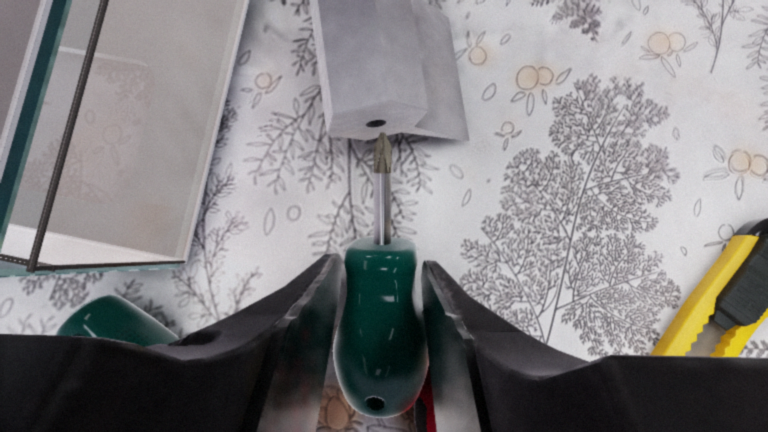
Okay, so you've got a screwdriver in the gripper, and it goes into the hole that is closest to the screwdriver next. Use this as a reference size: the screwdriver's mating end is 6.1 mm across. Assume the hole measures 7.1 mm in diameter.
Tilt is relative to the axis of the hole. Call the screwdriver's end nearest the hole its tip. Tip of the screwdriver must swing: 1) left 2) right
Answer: 1
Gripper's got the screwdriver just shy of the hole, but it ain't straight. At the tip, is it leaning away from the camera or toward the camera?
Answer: Toward
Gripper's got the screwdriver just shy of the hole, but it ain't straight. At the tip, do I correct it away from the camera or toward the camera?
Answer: Away
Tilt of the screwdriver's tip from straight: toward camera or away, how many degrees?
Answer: Toward, 16°
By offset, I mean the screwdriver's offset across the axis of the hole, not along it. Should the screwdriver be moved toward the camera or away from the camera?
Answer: away from the camera
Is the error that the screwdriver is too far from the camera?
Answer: No
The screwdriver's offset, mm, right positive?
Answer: 2 mm
